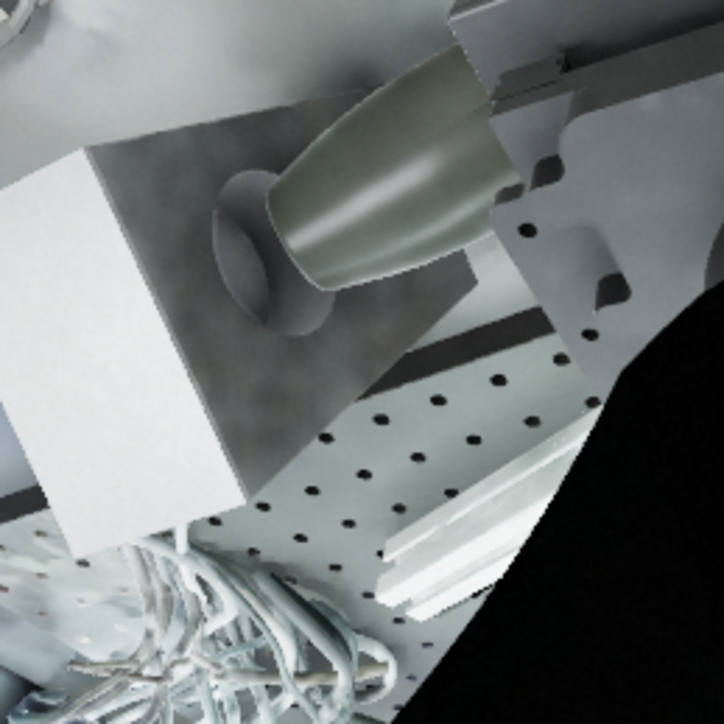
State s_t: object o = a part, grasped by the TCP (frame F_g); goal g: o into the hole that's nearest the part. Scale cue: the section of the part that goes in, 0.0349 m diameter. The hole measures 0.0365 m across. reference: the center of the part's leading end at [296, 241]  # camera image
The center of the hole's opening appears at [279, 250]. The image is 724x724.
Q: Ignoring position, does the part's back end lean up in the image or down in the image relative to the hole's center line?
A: up
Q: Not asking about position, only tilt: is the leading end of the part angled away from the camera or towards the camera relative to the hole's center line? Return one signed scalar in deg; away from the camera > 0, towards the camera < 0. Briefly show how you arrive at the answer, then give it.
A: If it were straight, the part would be seen about 54° from end-on
It's seen about 76° from end-on
Its back end leans 76 - 54 = 22° away from the camera, so its leading end points towards the camera
Answer: -22
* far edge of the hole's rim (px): [327, 230]
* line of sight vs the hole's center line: 52°
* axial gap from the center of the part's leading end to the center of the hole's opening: 4.8 mm
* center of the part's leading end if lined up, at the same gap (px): [297, 243]
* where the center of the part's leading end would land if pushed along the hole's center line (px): [278, 249]
